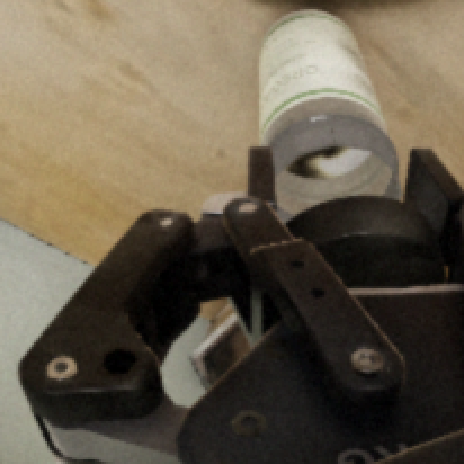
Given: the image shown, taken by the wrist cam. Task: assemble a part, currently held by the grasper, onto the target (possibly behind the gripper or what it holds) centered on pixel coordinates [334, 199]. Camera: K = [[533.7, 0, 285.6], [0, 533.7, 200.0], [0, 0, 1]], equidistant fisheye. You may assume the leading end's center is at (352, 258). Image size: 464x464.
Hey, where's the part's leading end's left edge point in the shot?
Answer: (268, 273)

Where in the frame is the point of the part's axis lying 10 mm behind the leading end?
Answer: (357, 285)

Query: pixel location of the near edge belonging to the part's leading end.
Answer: (341, 196)

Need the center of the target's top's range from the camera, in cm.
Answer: 16.9 cm

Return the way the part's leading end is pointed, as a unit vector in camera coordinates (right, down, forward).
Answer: [-0.06, -0.68, 0.73]

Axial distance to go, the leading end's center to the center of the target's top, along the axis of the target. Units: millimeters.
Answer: 22 mm

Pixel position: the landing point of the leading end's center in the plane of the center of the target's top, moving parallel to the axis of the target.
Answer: (342, 209)

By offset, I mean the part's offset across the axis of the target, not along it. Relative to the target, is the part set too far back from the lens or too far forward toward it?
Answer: Too far back from the lens, 5 mm.

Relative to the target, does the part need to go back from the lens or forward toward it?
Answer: Forward toward the lens, 5 mm.

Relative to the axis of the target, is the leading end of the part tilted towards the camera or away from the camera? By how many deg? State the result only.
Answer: towards, 2°
